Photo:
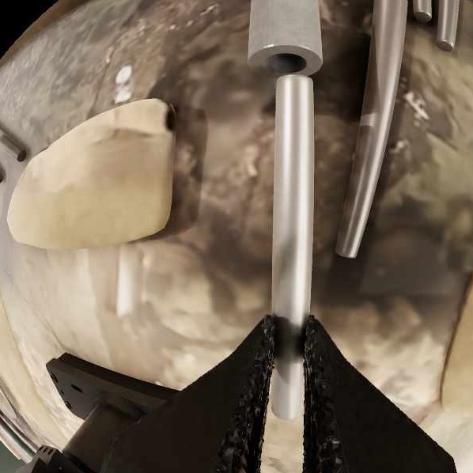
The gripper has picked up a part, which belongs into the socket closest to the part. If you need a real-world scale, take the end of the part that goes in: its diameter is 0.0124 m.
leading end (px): (294, 78)
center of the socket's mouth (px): (285, 64)
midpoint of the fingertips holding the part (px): (290, 327)
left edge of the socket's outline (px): (263, 64)
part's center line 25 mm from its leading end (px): (294, 157)
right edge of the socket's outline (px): (307, 64)
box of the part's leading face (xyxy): [276, 73, 313, 83]
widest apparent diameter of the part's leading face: 36 px
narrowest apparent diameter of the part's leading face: 10 px
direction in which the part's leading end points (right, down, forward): [0.00, -0.87, -0.50]
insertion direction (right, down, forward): [0.00, -0.95, -0.32]
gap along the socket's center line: 6.8 mm
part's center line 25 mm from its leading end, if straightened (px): (295, 156)
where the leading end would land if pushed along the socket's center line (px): (294, 60)
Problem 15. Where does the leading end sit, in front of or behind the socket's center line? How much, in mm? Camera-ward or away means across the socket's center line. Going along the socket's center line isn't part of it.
2.1 mm in front
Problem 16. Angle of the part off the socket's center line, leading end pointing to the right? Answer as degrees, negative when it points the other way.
0
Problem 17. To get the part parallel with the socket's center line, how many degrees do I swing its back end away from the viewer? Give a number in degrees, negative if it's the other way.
-11
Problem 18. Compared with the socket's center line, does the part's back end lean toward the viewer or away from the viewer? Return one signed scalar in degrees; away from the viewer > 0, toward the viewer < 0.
11
